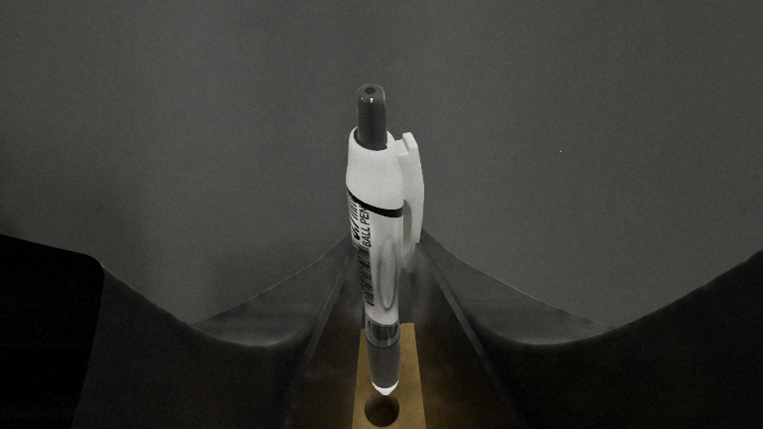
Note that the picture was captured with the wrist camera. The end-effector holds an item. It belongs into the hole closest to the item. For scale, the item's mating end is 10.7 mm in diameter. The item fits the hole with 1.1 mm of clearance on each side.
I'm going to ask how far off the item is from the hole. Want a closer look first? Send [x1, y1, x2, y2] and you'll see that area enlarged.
[320, 319, 430, 429]
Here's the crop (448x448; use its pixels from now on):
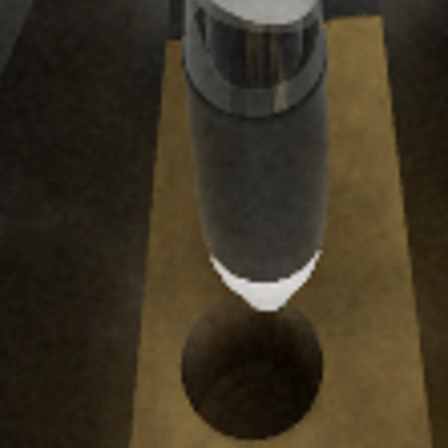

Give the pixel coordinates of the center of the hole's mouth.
(252, 364)

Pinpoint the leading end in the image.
(267, 290)

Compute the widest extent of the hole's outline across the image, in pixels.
148 px

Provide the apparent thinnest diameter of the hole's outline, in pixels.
142 px

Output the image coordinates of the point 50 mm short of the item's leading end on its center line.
(256, 70)

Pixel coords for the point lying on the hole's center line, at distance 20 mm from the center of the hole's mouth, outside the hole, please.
(241, 294)

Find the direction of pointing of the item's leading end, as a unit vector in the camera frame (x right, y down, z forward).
[0.02, 0.61, 0.79]

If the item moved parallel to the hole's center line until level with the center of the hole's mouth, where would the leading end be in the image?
(267, 290)

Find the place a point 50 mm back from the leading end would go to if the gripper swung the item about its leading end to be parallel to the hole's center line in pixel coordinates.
(240, 67)

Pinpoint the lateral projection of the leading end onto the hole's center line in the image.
(252, 364)

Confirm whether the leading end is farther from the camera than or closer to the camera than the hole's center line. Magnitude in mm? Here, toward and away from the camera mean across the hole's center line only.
Farther, 6.4 mm

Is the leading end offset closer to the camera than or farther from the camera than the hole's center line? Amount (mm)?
Farther, 6.4 mm

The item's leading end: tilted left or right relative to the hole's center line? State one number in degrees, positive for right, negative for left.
-1

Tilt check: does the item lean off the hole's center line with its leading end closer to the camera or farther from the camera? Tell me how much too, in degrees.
0°
